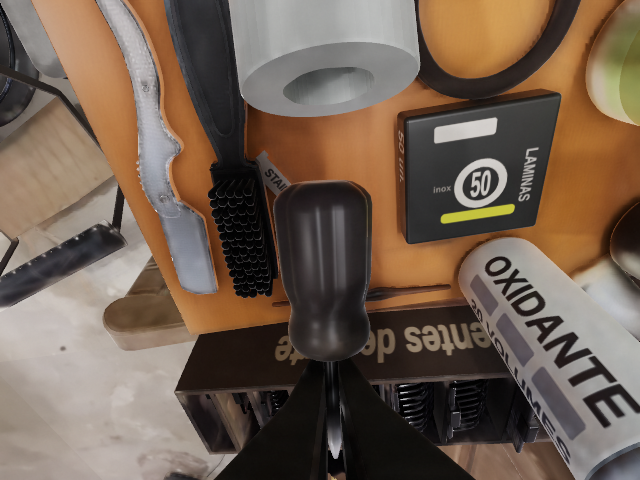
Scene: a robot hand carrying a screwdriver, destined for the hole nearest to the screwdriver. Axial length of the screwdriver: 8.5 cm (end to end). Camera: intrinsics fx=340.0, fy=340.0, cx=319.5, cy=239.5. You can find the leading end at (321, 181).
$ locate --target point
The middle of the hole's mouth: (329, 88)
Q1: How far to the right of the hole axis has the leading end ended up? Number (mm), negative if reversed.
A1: -4.9

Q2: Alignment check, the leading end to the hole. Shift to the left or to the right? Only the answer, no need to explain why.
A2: right

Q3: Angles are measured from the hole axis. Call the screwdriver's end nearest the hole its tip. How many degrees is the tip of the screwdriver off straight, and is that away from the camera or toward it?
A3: 10°, toward the camera

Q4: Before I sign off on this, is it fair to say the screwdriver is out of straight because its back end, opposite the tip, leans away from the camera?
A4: Yes

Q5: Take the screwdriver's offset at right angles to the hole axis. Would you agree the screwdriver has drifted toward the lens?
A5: Yes

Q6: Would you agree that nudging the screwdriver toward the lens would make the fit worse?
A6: Yes

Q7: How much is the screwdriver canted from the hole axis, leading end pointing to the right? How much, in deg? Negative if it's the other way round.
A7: 4

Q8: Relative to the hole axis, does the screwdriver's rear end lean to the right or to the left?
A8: left

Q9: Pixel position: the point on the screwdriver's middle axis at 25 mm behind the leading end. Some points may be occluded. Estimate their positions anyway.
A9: (326, 274)

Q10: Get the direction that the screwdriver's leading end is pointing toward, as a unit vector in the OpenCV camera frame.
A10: [-0.05, -0.97, -0.22]

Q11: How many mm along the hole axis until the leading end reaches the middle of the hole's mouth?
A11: 26.9 mm

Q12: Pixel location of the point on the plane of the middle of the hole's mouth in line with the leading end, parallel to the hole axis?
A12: (309, 73)

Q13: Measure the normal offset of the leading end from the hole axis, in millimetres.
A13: 12.2 mm
